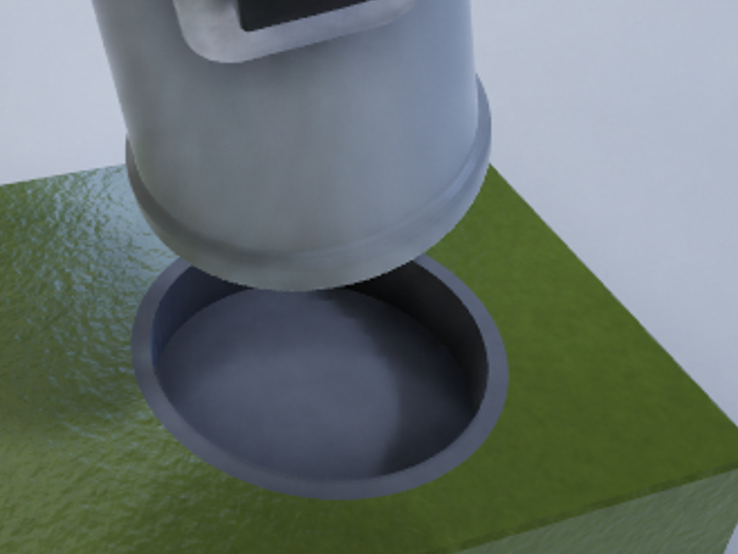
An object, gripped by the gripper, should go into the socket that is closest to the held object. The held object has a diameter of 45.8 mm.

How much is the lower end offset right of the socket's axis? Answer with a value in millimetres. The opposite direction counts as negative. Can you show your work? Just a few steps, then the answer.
Lower end at (306, 147), socket at (317, 339)
Gap along the axis ≈ 30.3 mm
Pushed straight in, it lands at (292, 318)
Its miss has a component of 26.6 px left
Scale that way ≈ 7.02 px/mm
Offset = 26.6 / 7.02 = 3.8 mm
=> -3.8
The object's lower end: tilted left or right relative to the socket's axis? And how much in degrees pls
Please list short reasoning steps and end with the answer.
Lower end at (306, 147)
10 mm back along its center line: (296, 91)
If it were straight, that would be at (311, 80)
The difference has a component of 13.7 px left
At about 8.18 px/mm, that's 13.7 / 8.18 = 1.7 mm
Its tail end leans asin(1.7 / 10) = 10° that way, so its lower end points right
=> Right, 10°
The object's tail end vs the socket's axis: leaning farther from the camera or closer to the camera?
Closer
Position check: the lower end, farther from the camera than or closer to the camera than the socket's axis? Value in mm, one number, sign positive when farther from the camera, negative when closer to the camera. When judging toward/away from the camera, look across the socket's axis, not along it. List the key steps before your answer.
Lower end at (306, 147), socket at (317, 339)
Gap along the axis ≈ 30.3 mm
Pushed straight in, it lands at (292, 318)
Its miss has a component of 17.3 px farther from the camera
Scale that way ≈ 4.99 px/mm
Offset = 17.3 / 4.99 = 3.5 mm
=> 3.5
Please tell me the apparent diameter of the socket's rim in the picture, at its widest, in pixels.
339 px
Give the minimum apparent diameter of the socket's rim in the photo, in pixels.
245 px
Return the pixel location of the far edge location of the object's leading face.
(312, 30)
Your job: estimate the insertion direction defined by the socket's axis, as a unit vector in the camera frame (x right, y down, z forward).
[-0.01, 0.84, 0.54]
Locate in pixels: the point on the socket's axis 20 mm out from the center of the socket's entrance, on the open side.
(328, 229)
